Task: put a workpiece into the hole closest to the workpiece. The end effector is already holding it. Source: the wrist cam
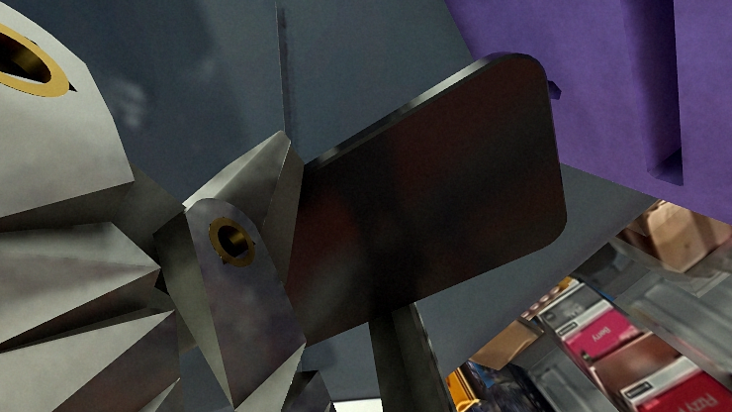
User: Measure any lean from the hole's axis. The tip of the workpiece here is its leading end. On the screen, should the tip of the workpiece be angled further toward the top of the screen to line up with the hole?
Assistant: Yes

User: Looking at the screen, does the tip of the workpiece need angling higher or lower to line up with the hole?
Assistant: Higher

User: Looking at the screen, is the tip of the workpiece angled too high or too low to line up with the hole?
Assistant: Too low

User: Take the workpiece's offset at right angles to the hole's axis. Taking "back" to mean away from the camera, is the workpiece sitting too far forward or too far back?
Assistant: too far forward

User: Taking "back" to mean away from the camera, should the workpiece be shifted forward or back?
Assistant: back

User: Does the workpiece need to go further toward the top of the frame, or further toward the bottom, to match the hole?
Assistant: Further toward the bottom

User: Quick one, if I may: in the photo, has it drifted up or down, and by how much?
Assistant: Up, 7.4 mm

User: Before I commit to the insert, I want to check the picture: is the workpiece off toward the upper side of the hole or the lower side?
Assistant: It's off toward the upper side in the picture.
